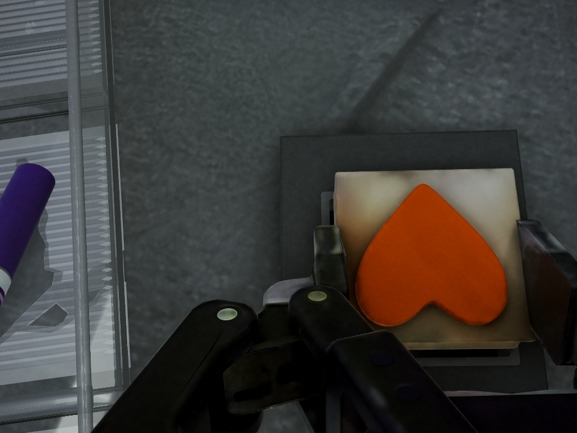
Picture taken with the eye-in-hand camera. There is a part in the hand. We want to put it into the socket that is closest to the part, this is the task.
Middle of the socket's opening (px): (416, 274)
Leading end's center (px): (419, 267)
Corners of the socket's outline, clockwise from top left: (329, 198), (493, 195), (510, 356), (333, 358)
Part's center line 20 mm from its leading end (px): (432, 249)
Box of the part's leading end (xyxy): [333, 191, 515, 350]
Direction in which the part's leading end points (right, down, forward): [0.04, 0.32, 0.94]
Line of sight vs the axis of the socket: 14°
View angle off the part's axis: 17°
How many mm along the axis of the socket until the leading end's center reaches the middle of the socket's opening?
Can't tell exactly when looking along the axis: probably 0 to 12 mm. A look from the side would help.
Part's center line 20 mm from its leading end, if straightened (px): (432, 253)
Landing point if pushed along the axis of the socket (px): (416, 272)
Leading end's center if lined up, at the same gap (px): (419, 270)
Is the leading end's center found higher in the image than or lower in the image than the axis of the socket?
Higher
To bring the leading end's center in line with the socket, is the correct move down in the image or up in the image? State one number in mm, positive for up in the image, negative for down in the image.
-1
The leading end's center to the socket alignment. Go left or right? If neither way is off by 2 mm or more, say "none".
none
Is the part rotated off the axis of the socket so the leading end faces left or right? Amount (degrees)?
0°
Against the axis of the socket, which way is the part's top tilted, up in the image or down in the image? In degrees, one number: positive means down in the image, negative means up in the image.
-3
